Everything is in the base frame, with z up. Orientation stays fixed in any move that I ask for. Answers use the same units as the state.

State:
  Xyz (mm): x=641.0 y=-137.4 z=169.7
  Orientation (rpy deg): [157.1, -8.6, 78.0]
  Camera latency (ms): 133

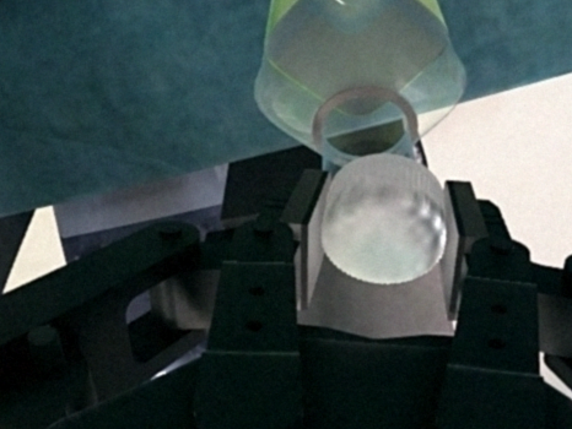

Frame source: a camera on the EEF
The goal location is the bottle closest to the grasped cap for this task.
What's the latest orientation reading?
[157.1, -8.6, 78.0]

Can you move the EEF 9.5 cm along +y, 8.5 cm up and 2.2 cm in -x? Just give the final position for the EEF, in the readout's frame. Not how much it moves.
x=619.0 y=-42.4 z=254.7

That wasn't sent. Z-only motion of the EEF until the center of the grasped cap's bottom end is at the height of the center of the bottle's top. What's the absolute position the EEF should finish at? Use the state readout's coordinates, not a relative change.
x=641.0 y=-137.4 z=146.2
